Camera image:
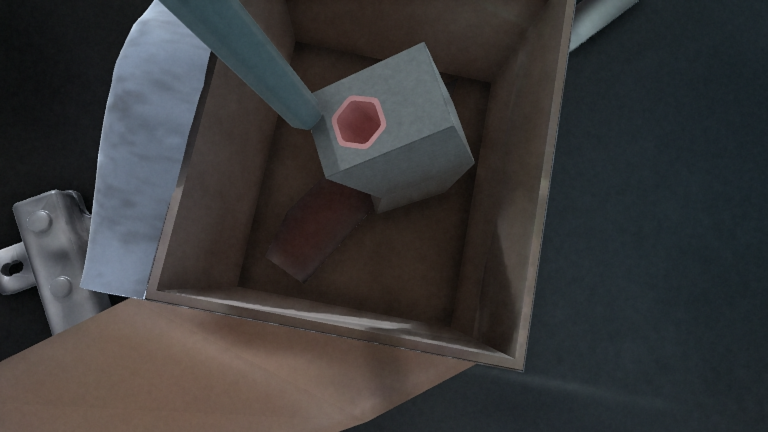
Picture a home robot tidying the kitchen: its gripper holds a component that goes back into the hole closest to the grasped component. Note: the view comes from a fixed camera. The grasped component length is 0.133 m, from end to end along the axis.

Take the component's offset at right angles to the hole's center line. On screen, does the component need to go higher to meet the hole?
No

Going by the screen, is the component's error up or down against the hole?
The error is up on the screen.

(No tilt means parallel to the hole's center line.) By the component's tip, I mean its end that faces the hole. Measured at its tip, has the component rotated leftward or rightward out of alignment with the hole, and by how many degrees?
Leftward, 6°

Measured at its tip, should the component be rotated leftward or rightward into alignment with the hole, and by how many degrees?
Rightward, 6°

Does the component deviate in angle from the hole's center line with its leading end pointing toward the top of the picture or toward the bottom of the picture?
down

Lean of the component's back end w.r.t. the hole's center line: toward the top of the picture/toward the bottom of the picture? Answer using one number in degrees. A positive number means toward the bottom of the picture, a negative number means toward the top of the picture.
-5
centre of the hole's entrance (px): (358, 122)
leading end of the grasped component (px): (305, 114)
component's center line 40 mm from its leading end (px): (217, 18)
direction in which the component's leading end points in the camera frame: [0.18, 0.16, 0.97]
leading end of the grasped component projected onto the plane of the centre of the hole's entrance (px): (308, 116)
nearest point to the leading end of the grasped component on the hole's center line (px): (355, 119)
